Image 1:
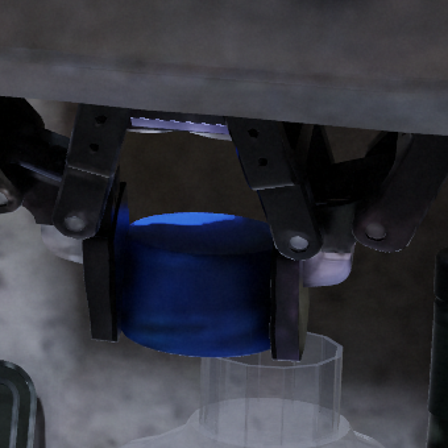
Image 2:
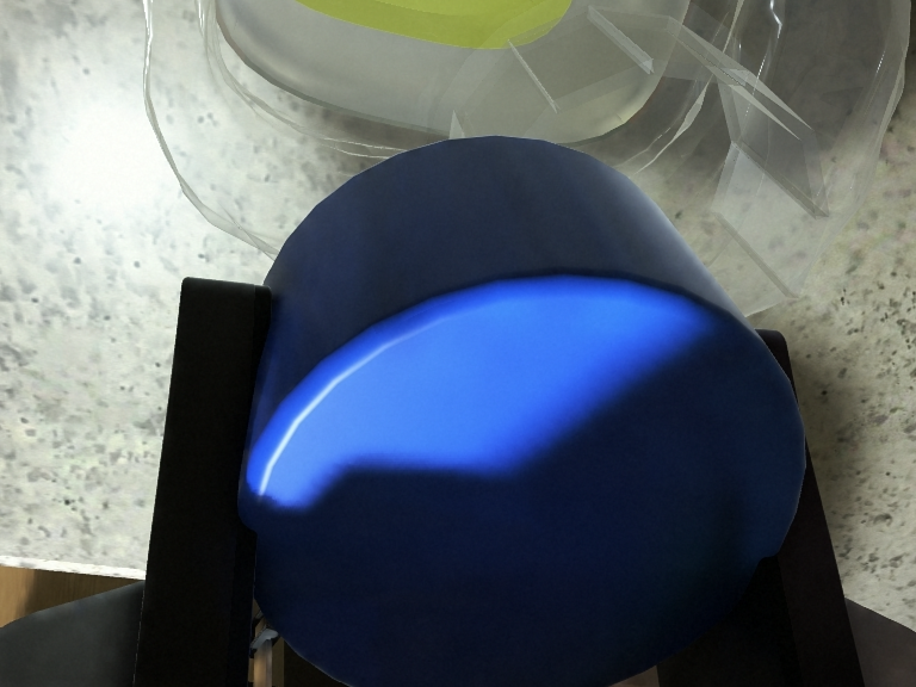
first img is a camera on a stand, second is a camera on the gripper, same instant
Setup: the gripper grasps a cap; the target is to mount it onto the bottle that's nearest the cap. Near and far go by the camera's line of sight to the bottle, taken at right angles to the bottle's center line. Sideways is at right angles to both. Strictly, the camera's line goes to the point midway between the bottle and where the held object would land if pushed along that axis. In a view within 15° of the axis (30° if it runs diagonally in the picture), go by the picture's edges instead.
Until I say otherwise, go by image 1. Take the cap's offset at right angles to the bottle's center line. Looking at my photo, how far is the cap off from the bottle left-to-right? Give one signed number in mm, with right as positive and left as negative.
-17.8 mm
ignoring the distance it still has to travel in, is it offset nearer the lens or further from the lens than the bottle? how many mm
nearer the lens, 7.7 mm
